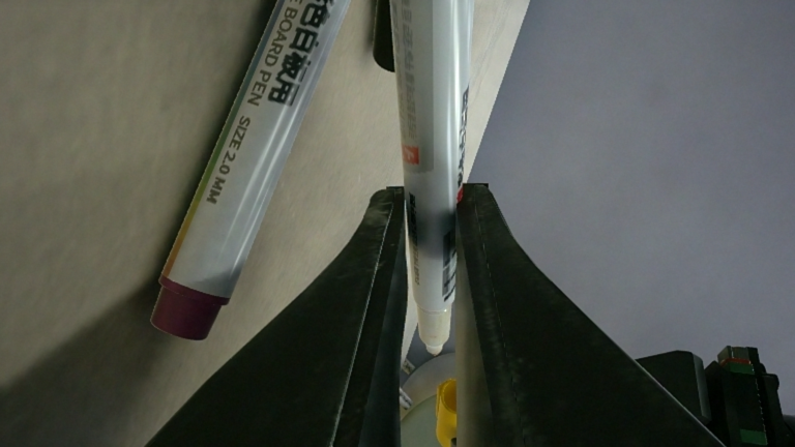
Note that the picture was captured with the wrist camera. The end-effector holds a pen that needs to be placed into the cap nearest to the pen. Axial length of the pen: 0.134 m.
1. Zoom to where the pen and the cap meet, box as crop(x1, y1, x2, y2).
crop(360, 290, 500, 430)
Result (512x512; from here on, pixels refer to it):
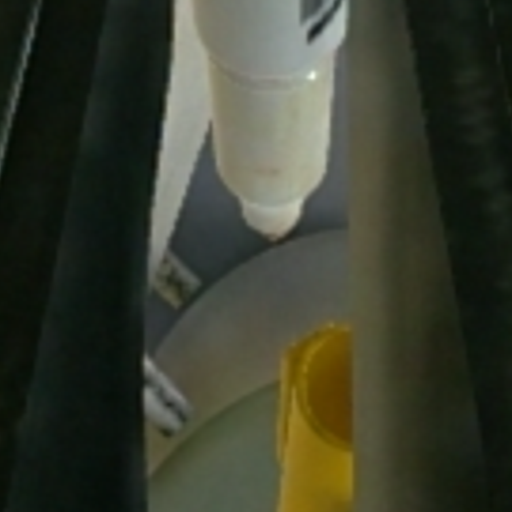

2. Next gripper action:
Tilt the pen's back end 2° nearer to the camera, pivoting on its leading end. Shift the pen 8.0 mm to the right and 6.2 mm nearer to the camera. Then slide it straight in.

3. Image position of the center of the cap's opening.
(362, 386)

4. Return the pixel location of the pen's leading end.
(271, 232)

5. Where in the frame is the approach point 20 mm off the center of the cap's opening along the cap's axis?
(375, 298)

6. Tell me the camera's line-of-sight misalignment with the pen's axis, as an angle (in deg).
24°

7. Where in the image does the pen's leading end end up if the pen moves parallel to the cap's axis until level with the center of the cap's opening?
(269, 300)
